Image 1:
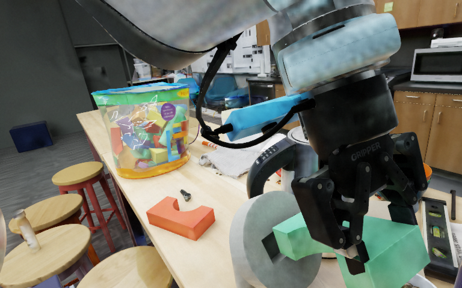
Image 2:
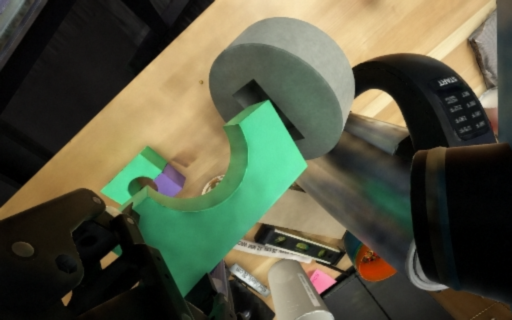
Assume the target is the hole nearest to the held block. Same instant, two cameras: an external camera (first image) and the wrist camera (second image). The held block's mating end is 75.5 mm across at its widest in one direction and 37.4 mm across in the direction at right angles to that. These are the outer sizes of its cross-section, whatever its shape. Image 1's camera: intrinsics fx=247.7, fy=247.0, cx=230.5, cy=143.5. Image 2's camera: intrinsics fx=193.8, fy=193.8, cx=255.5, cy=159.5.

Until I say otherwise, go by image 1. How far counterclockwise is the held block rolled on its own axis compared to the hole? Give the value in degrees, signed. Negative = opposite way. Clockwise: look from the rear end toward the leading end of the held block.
-3
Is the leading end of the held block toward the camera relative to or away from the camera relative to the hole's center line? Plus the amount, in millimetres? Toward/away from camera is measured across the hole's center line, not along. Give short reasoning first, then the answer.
Image 1: leading end at [296, 228], hole at [285, 238]
Image 2: leading end at [278, 135], hole at [268, 116]
Let g be the gap along the axis, d the offset away from image 1's camera, and s the offset downward in image 1
s ≈ -11.9 mm
In image 1 it looks 17.6 mm out along the axis: 0.62 g + 0.79 d + 0.02 s = 17.6
In image 2 it looks 18.1 mm across the axis (right is positive): 0.69 d - 0.72 s = 18.1
Solving: g = 11.2 mm, d = 13.8 mm
Answer: Away, 13.8 mm
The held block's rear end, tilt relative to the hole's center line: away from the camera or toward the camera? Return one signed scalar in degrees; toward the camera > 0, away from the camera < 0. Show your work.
Leading end at [296, 228]
50 mm back along its center line: [320, 236]
If it were straight, that would be at [322, 225]
The difference has a component of 2.7 px toward the camera
At about 0.58 px/mm, that's 2.7 / 0.58 = 4.7 mm
Its rear end leans asin(4.7 / 50) = 5° that way, so its leading end points away from the camera
Answer: 5
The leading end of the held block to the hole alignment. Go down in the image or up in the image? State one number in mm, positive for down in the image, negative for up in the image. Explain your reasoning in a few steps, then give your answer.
Leading end at [296, 228], hole at [285, 238]
Gap along the axis ≈ 11.4 mm
Pushed straight in, it lands at [291, 229]
Its miss has a component of 8.7 px up in the image
Scale that way ≈ 0.73 px/mm
Offset = 8.7 / 0.73 = 11.9 mm
Answer: 11.9
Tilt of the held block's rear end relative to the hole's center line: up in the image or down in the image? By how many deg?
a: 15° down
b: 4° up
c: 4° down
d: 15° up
a
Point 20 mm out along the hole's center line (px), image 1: [294, 237]
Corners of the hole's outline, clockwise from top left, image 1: [260, 240], [295, 214], [308, 237], [274, 266]
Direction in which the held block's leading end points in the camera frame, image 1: [-0.37, 0.12, 0.92]
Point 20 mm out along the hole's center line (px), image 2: [259, 130]
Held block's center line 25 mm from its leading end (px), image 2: [261, 151]
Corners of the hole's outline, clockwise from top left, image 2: [231, 95], [253, 77], [305, 138], [279, 145]
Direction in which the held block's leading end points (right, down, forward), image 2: [0.69, -0.64, 0.34]
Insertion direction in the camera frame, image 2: [0.46, -0.77, 0.44]
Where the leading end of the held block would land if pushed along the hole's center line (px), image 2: [282, 127]
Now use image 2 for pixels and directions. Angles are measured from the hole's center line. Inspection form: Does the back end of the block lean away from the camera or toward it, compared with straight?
The back end leans 6° away from the camera.
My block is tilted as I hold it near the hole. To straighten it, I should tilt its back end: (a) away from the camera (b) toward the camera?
b
